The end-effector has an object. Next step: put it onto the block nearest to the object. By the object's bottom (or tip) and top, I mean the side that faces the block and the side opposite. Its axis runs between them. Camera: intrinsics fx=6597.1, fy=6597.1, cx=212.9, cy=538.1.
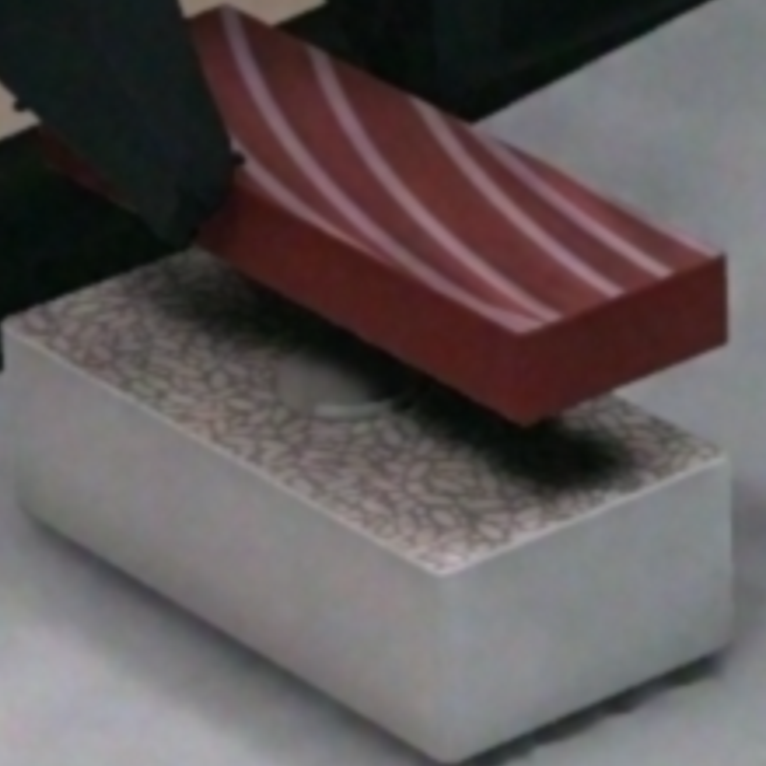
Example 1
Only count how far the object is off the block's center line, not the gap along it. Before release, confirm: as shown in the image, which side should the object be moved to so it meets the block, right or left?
Left
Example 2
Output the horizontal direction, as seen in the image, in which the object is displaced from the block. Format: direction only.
right
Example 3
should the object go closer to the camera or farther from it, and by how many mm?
closer to the camera, 3 mm
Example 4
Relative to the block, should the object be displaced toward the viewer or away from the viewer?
Toward the viewer
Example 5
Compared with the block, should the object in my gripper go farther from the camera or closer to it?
It should go closer to the camera.
